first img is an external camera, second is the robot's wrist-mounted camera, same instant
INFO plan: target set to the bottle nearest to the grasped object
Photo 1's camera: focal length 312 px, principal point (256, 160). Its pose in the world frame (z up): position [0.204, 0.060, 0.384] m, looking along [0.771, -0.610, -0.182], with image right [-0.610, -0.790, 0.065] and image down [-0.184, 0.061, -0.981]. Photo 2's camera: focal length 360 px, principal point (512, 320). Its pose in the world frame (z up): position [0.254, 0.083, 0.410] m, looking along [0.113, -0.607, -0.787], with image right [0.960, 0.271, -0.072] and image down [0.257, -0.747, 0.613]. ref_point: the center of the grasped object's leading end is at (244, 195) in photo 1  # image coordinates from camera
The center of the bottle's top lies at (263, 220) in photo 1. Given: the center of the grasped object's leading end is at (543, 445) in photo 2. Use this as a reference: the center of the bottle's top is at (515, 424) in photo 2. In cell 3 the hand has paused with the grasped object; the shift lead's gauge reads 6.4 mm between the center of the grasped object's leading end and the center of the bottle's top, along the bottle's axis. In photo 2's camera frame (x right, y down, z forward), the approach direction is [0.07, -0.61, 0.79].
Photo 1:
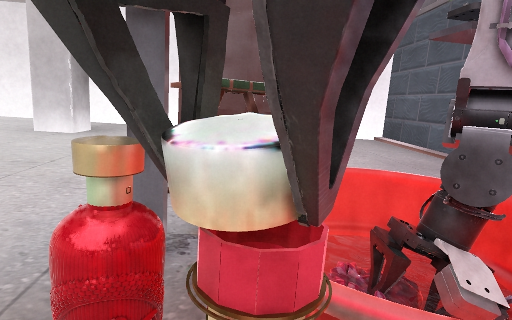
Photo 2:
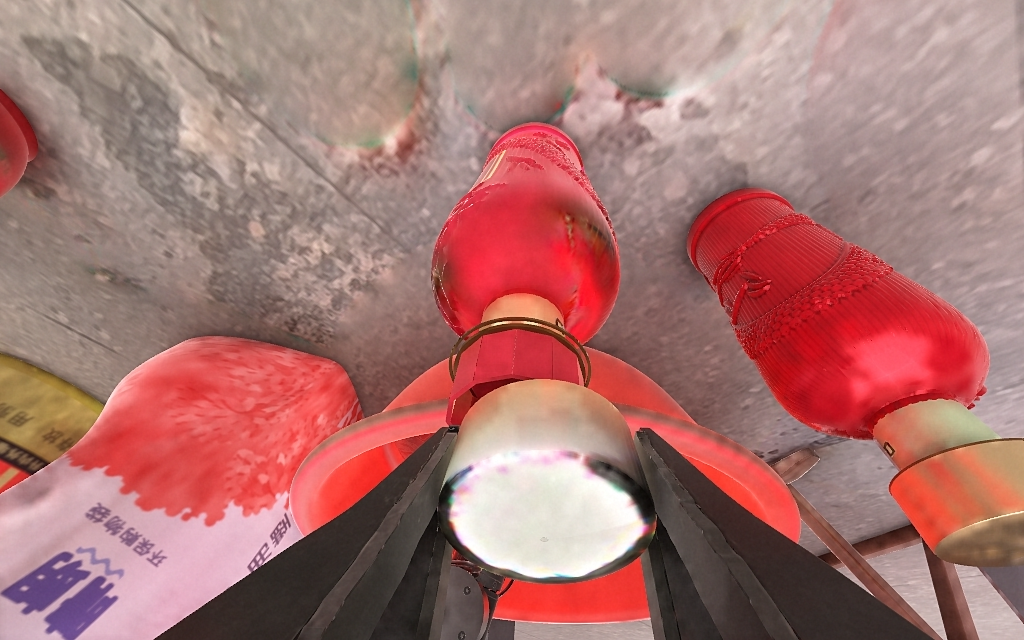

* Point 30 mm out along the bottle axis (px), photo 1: (270, 124)
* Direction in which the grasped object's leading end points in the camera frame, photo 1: [0.03, 0.95, 0.32]
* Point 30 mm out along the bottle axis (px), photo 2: (506, 540)
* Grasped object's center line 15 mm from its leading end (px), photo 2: (543, 496)
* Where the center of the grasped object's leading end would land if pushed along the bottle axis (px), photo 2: (543, 425)
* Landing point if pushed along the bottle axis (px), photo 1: (243, 214)

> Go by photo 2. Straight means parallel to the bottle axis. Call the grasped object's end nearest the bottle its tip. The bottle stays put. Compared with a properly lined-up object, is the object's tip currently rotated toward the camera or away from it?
The tip is rotated 10° away from the camera.

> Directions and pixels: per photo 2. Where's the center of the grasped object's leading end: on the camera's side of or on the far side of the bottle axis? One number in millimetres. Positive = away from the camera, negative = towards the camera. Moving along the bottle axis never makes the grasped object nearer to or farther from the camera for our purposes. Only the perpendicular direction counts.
-0.1

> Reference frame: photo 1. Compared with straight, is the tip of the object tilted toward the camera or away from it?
The tip is tilted 8° away from the camera.

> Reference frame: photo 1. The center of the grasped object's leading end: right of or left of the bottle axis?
Left
